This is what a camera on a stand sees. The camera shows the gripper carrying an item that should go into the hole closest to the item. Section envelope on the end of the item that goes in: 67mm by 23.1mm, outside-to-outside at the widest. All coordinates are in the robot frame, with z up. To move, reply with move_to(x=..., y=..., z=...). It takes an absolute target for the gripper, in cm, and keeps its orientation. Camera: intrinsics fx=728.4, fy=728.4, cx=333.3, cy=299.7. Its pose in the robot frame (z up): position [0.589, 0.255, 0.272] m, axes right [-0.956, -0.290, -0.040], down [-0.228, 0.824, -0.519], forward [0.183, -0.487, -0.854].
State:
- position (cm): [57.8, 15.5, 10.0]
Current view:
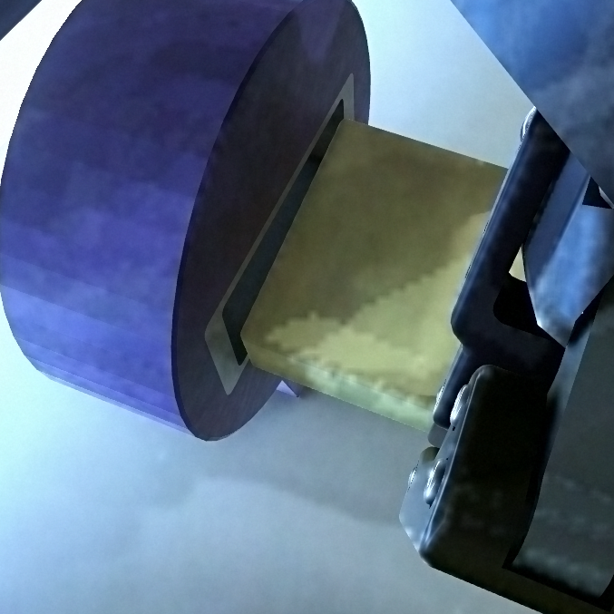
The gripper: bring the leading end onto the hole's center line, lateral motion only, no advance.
move_to(x=57.8, y=15.4, z=10.4)
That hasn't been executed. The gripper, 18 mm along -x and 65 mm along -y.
move_to(x=56.0, y=9.0, z=10.0)
